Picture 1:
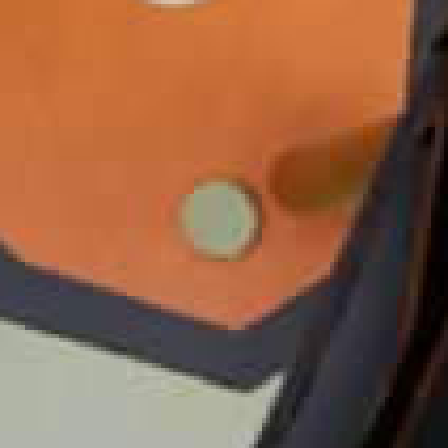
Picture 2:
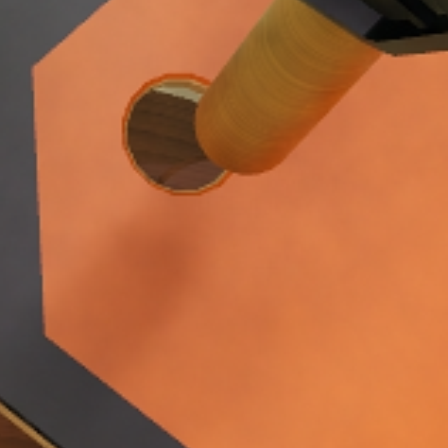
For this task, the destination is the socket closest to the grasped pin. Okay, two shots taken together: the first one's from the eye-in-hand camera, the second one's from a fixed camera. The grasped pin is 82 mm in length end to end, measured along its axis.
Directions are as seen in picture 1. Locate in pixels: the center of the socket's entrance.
(222, 217)

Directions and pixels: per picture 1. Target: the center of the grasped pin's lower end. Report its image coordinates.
(299, 182)

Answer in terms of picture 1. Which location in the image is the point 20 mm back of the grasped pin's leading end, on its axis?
(356, 168)

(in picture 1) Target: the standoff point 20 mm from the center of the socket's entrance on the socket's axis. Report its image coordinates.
(259, 195)

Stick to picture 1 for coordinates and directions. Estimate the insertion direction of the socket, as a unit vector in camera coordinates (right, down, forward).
[-0.26, 0.13, 0.96]

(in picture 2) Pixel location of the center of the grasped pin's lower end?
(242, 128)

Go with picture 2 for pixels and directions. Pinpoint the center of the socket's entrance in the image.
(183, 133)

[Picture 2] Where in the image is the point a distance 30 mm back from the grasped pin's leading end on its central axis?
(328, 25)

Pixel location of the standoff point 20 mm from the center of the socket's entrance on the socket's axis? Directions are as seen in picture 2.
(248, 74)

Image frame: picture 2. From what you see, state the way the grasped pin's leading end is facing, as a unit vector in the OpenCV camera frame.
[-0.13, 0.23, 0.96]

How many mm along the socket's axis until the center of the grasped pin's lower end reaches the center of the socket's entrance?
21 mm

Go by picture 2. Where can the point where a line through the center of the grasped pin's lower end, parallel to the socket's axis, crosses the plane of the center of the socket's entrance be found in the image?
(174, 186)

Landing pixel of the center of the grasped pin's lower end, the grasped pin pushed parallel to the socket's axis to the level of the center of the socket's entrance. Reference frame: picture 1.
(257, 206)

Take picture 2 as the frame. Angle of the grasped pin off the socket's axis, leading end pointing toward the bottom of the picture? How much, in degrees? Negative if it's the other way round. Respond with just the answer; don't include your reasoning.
0

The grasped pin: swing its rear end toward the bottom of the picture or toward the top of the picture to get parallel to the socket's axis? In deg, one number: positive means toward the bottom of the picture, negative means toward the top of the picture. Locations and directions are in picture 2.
0

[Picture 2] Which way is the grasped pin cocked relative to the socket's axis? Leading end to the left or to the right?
right

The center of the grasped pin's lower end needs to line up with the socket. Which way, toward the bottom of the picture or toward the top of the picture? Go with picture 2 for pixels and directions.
up

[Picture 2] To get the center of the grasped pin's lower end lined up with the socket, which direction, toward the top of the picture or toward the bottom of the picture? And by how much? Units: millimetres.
up, 5 mm

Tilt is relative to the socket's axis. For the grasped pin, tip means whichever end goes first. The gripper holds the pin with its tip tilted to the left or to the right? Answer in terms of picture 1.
The tip is tilted to the left.

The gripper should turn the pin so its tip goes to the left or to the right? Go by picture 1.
So the tip goes to the right.

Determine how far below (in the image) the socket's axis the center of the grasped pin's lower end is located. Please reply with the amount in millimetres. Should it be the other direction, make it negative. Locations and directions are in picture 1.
-2

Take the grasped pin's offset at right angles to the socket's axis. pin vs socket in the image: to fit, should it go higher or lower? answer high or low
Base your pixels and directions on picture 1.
low
